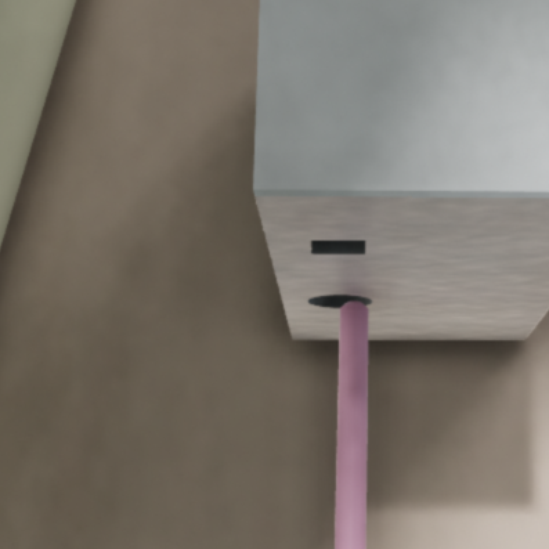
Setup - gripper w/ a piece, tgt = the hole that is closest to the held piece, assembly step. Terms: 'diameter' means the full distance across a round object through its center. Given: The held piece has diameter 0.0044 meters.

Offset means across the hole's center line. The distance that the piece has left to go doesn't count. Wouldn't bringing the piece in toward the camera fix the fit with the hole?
No
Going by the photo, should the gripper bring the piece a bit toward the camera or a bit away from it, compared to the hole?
A bit away from the camera, 4.3 mm.
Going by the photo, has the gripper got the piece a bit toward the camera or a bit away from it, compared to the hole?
A bit toward the camera, 4.3 mm.
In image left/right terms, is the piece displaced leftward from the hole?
No
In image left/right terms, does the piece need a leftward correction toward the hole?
Yes
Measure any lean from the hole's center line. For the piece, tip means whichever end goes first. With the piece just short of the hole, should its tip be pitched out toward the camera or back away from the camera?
Out toward the camera
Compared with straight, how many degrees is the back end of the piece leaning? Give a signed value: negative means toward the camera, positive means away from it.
-10°
